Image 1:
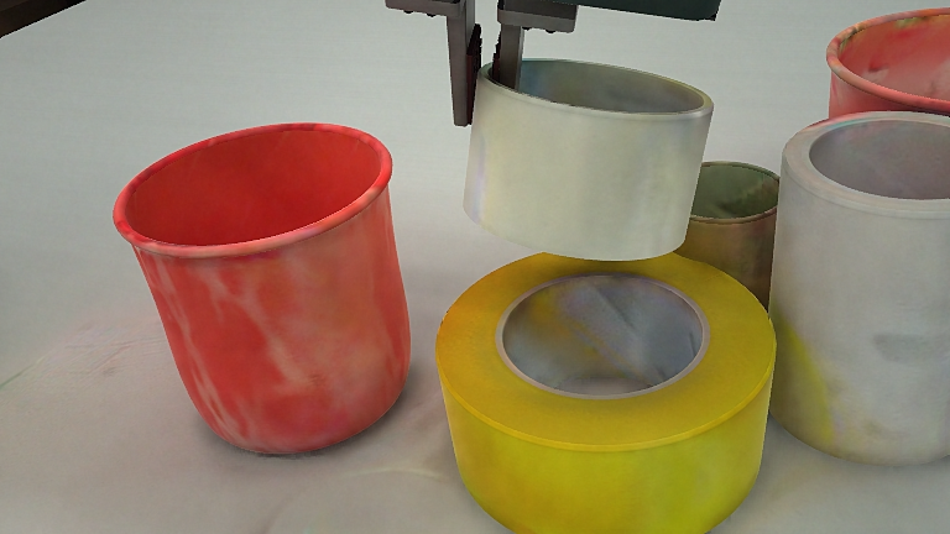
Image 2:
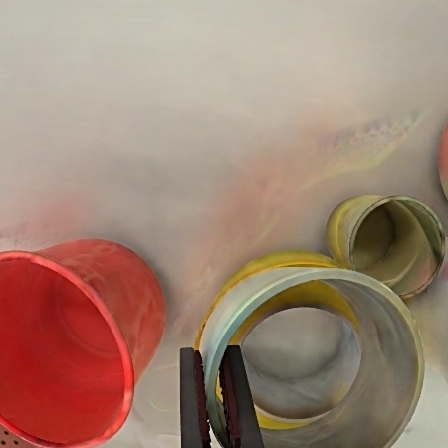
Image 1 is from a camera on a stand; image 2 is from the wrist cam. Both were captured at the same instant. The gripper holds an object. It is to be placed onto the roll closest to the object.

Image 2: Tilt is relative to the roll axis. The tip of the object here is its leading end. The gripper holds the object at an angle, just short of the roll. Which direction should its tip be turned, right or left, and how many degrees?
Right, 13 degrees
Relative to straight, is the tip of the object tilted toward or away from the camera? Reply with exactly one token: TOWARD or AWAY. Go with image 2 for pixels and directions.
AWAY
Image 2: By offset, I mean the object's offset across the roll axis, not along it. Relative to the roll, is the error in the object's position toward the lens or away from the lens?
Toward the lens
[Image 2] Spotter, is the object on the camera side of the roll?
Yes
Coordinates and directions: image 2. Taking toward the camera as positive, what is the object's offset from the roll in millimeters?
27.9 mm
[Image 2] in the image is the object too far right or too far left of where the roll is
too far left
